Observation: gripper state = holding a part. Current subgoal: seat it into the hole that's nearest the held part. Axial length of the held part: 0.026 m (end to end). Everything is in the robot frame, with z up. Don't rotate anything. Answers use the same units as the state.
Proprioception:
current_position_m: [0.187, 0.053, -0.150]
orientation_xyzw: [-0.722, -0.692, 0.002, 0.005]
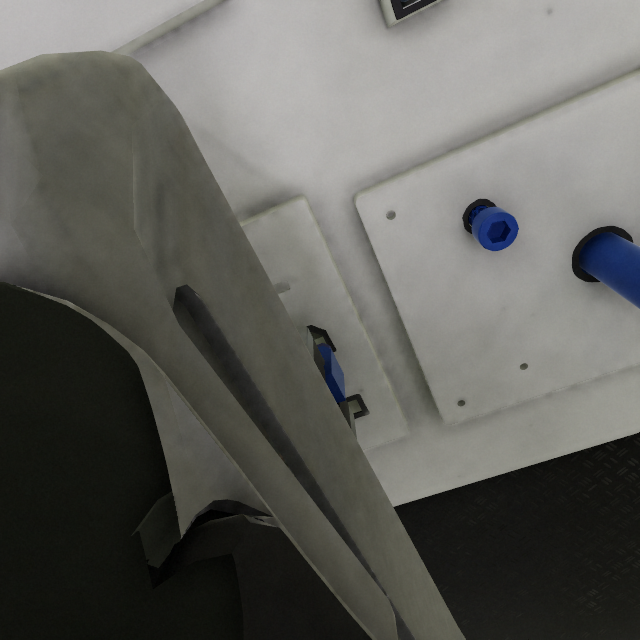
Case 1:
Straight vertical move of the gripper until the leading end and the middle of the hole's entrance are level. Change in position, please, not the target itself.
[0.000, 0.000, -0.011]

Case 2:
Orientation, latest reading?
[-0.722, -0.692, 0.002, 0.005]

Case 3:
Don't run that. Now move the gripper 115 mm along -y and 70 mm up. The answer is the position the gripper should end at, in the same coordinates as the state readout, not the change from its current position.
[0.187, -0.062, -0.080]
